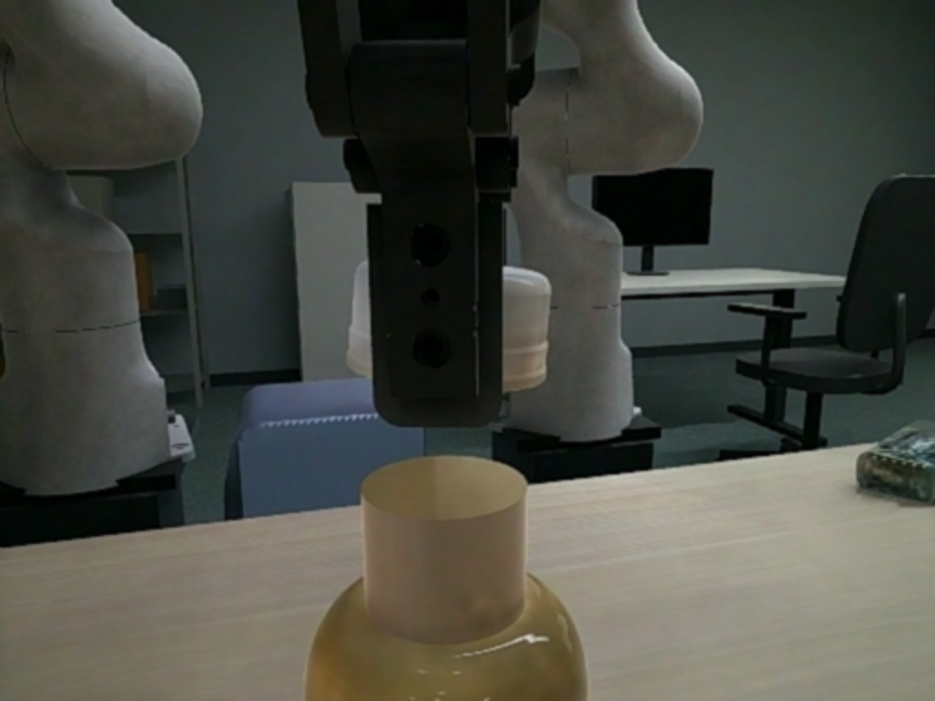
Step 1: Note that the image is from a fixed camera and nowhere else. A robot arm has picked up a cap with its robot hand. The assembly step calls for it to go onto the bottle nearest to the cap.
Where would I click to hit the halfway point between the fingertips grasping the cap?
(451, 361)
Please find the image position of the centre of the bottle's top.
(444, 483)
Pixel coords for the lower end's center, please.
(446, 367)
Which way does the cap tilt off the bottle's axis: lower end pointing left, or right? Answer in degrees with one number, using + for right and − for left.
-5
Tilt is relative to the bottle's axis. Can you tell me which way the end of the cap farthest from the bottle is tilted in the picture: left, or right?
Right
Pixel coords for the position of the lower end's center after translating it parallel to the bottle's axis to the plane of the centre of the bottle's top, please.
(448, 480)
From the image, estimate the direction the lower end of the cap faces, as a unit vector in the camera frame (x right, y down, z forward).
[-0.08, 0.98, 0.18]
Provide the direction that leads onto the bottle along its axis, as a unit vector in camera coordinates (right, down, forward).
[0.01, 0.98, 0.19]
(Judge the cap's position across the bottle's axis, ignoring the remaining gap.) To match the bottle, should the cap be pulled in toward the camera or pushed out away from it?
Pulled in
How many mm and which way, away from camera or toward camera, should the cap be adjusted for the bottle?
1.6 mm toward the camera.
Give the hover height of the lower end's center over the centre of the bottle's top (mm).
24.8 mm
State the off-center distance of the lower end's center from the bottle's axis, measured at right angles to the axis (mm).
1.8 mm
